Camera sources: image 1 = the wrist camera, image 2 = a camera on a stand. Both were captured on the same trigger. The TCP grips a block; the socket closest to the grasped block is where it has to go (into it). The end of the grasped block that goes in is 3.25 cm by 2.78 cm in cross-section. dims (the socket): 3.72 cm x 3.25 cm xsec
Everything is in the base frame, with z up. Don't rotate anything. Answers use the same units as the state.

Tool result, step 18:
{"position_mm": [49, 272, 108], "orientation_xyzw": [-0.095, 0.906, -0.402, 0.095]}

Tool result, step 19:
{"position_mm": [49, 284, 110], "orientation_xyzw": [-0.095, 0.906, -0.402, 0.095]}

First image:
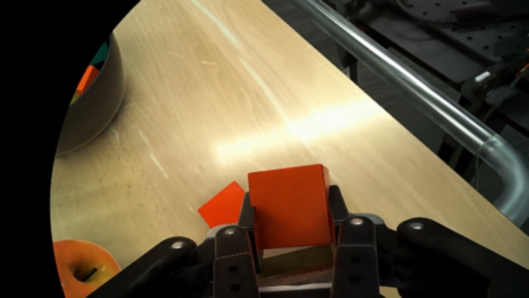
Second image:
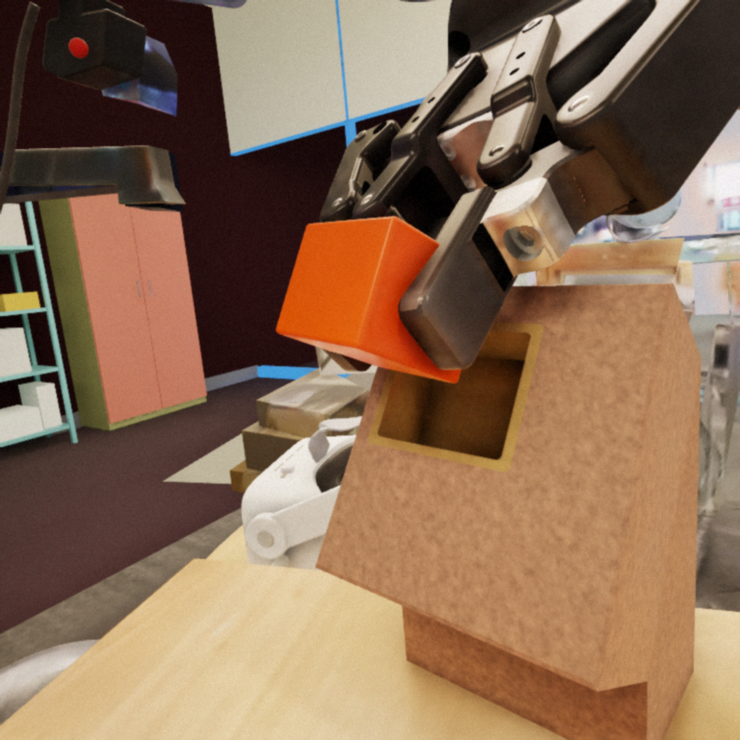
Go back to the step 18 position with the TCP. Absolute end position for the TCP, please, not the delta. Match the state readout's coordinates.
[49, 272, 108]
